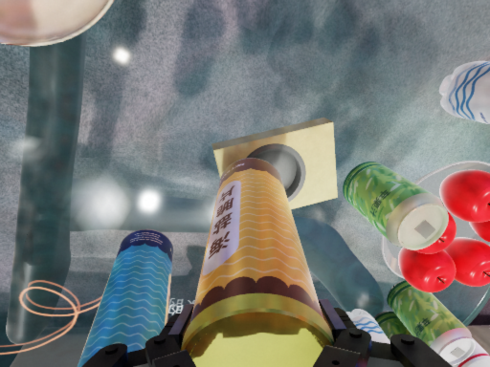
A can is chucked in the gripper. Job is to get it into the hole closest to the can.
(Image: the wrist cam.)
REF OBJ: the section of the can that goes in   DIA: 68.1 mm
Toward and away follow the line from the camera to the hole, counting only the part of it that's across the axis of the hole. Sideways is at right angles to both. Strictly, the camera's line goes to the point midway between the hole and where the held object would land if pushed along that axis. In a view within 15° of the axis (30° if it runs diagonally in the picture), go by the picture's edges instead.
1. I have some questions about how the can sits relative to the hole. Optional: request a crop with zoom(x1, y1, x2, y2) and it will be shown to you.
zoom(150, 67, 450, 367)
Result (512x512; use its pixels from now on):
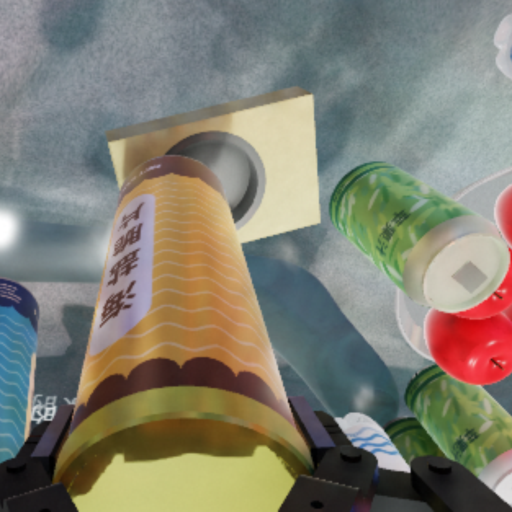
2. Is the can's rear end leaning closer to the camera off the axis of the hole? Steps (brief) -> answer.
Leading end at (172, 206)
50 mm back along its center line: (173, 244)
If it were straight, that would be at (190, 245)
The difference has a component of 8.0 px closer to the camera
At about 1.61 px/mm, that's 8.0 / 1.61 = 5.0 mm
Its rear end leans asin(5.0 / 50) = 6° that way, so its leading end points farther from the camera
So: Yes
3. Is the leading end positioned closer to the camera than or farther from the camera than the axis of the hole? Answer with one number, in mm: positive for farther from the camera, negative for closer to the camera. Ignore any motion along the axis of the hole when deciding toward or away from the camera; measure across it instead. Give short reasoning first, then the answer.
Leading end at (172, 206), hole at (209, 188)
Gap along the axis ≈ 30.8 mm
Pushed straight in, it lands at (163, 187)
Its miss has a component of 23.4 px closer to the camera
Scale that way ≈ 1.31 px/mm
Offset = 23.4 / 1.31 = 17.9 mm
So: -17.9
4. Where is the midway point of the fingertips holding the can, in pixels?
(183, 429)
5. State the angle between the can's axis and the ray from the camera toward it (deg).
24
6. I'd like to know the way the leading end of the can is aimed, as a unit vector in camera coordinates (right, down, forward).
[0.00, -0.39, 0.92]
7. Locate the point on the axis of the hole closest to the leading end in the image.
(221, 207)
